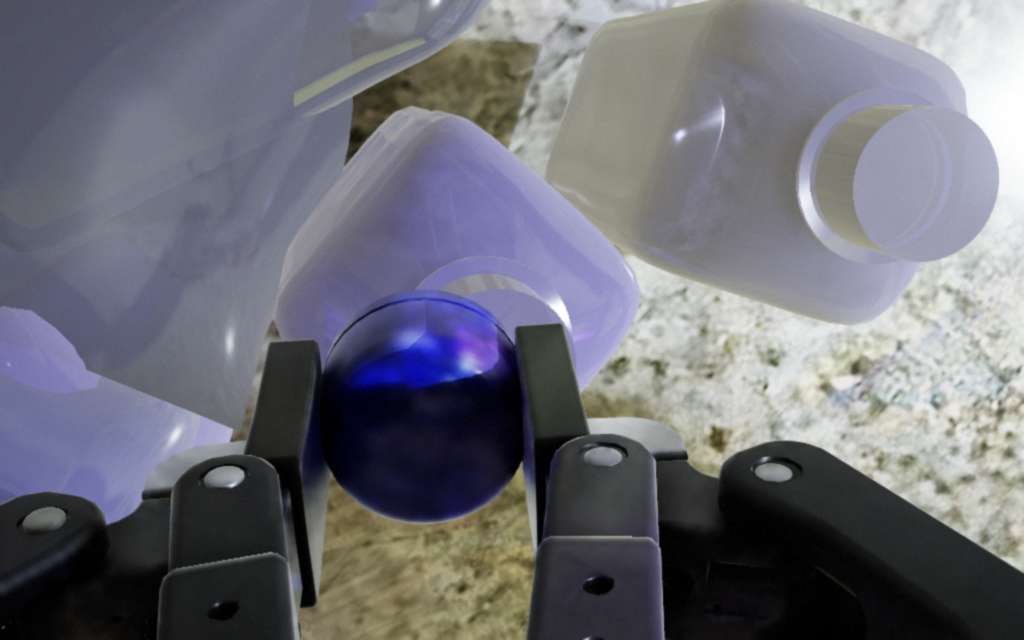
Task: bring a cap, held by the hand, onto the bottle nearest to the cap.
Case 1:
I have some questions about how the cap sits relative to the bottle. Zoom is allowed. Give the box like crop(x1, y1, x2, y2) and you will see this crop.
crop(130, 70, 700, 640)
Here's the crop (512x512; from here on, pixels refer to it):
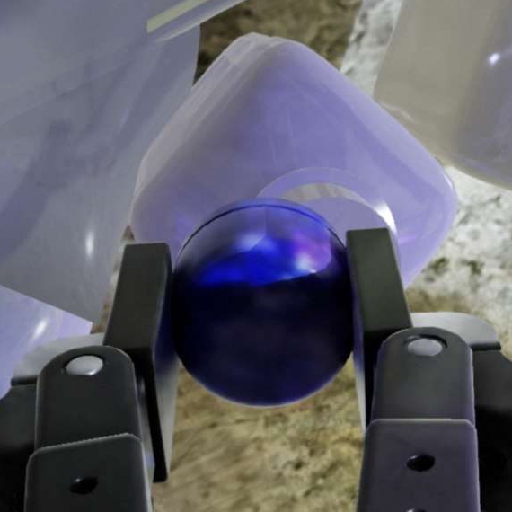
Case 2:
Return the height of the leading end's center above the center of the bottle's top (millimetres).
9
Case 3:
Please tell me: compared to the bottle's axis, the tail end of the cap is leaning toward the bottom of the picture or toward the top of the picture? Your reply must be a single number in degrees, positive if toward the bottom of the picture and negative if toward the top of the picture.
13
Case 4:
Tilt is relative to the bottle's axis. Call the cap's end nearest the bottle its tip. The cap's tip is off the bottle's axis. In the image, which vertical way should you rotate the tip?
Down
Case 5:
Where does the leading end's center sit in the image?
(264, 279)
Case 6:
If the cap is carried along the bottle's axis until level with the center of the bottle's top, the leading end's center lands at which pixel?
(260, 267)
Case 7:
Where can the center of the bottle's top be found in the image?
(330, 267)
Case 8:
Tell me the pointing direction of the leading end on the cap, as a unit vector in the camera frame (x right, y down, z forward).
[-0.07, -0.40, 0.91]
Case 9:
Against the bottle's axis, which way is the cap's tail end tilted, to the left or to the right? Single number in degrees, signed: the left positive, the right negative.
4
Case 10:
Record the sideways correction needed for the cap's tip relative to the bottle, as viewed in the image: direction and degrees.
Left, 4°
